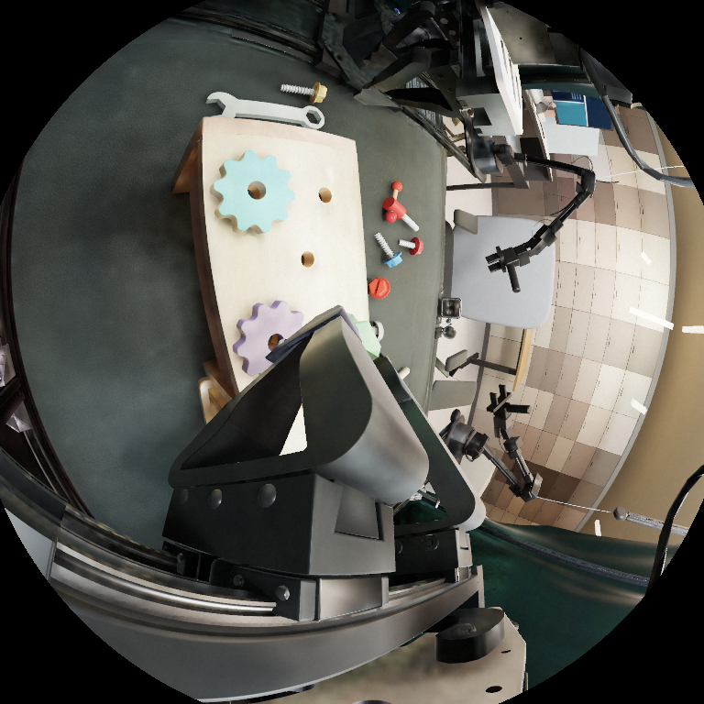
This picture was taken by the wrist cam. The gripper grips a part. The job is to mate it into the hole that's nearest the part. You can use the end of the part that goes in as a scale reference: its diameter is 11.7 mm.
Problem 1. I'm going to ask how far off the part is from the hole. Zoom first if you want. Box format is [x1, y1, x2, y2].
[210, 300, 310, 400]
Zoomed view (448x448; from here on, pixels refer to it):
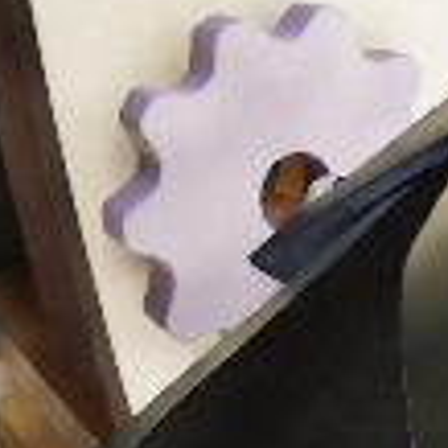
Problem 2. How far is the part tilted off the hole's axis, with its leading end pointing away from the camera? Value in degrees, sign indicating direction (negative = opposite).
+4
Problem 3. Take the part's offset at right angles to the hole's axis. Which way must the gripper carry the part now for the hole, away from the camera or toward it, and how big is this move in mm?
Away from the camera, 4.3 mm.
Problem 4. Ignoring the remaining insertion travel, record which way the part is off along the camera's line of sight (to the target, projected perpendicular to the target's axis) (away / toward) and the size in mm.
Toward, 4.3 mm
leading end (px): [331, 215]
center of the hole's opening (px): [297, 194]
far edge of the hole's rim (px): [330, 207]
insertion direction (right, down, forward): [-0.70, -0.22, 0.67]
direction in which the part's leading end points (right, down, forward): [-0.72, -0.03, 0.69]
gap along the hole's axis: 16.6 mm
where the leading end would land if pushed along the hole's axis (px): [271, 190]
